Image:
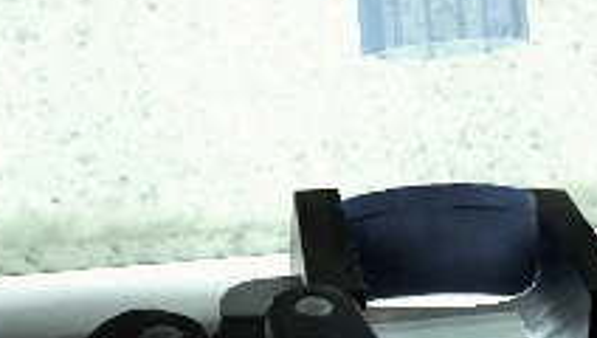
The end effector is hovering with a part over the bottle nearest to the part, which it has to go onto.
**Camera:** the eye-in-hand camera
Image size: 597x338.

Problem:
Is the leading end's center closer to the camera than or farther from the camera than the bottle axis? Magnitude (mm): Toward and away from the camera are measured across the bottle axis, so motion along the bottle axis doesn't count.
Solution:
Unclear from this view: probably between 4.0 mm closer and 13.0 mm farther. A closer look or another angle would help.
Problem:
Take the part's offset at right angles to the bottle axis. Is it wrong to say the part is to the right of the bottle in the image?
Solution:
Yes
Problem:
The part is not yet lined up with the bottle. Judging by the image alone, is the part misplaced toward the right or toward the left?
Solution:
Toward the left
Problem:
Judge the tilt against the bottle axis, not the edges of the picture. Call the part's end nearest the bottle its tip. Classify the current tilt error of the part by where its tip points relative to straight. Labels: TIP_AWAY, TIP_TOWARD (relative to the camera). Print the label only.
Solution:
TIP_AWAY
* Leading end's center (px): [431, 203]
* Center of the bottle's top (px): [446, 51]
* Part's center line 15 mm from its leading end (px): [439, 299]
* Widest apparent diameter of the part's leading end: 202 px
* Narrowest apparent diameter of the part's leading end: 37 px
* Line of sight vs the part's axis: 80°
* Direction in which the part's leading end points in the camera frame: [-0.03, -0.96, 0.29]
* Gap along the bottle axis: 23.9 mm
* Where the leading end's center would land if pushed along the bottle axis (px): [419, 54]
